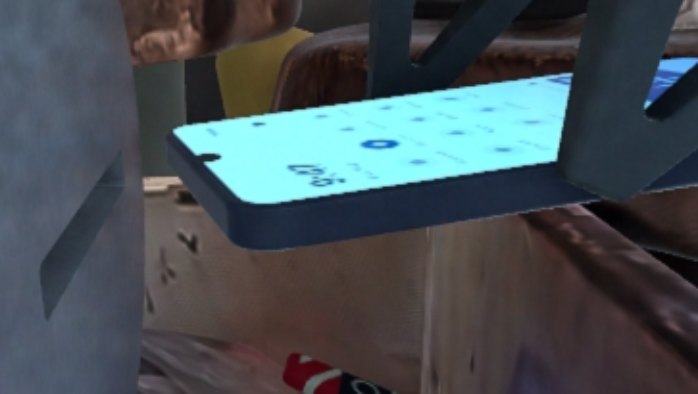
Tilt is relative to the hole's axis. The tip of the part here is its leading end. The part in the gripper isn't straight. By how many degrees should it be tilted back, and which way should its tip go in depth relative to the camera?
17.0°, tip away from the camera

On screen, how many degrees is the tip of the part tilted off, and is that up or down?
6.6°, down

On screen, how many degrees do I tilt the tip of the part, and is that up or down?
6.6°, up

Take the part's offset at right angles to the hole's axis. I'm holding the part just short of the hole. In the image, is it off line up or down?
up

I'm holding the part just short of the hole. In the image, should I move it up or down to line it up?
down

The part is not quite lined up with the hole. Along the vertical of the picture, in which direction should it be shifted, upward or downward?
Downward

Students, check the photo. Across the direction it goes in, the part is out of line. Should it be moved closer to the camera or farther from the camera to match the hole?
Closer

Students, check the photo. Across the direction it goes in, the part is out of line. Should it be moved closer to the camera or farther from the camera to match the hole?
Closer
